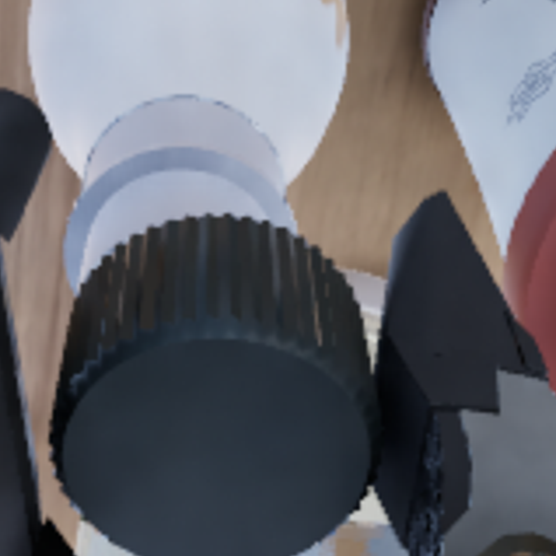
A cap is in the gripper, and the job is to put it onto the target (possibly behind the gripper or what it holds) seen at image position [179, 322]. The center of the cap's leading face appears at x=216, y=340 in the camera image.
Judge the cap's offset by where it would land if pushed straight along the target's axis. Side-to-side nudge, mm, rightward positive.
-4.2 mm
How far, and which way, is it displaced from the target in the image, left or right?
4.2 mm right
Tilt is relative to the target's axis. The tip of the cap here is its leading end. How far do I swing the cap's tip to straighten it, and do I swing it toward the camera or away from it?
5.0°, away from the camera
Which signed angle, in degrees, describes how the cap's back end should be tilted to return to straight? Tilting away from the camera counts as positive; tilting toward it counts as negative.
-5.0°
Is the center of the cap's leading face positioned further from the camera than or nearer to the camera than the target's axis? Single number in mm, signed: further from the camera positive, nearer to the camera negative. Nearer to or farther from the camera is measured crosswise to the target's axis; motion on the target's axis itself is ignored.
-8.0
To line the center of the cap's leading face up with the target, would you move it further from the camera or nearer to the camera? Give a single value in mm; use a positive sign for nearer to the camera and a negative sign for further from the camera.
-8.0
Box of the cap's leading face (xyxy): [69, 212, 364, 453]
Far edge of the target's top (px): x=179, y=411
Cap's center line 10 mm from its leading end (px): x=216, y=399
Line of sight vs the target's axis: 29.8 degrees
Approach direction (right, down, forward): [-0.01, -0.45, 0.89]
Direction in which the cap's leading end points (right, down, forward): [0.00, -0.53, 0.85]
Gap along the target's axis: 17.8 mm
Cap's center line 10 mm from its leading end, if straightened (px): x=217, y=392
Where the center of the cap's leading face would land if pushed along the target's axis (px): x=214, y=264
